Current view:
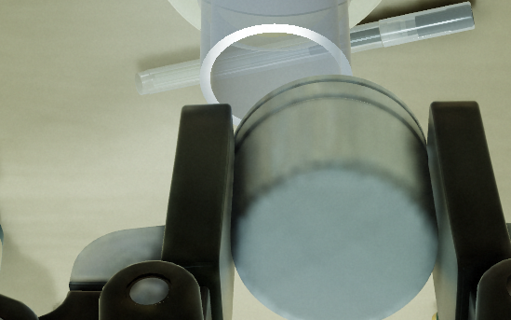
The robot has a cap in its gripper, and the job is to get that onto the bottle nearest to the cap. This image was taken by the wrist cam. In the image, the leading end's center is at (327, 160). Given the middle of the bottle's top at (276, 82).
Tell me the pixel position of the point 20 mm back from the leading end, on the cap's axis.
(329, 232)
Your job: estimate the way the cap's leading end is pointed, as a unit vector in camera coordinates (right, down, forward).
[0.04, -0.49, 0.87]
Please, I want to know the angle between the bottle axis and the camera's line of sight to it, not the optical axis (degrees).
44 degrees
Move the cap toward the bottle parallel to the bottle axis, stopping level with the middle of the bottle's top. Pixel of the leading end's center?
(325, 108)
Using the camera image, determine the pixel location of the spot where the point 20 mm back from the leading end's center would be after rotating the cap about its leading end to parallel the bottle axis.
(330, 263)
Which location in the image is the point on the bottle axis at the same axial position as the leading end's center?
(276, 134)
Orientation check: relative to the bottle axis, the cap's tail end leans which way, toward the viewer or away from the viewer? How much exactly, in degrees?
Toward, 18 degrees
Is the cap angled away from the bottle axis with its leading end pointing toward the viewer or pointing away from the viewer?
Away
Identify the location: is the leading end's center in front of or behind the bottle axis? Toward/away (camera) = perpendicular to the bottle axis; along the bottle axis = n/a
Behind
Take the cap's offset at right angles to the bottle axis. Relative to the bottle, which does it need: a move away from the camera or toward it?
toward
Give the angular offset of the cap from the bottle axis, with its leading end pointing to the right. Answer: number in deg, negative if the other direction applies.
0
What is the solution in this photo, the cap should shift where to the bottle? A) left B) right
A
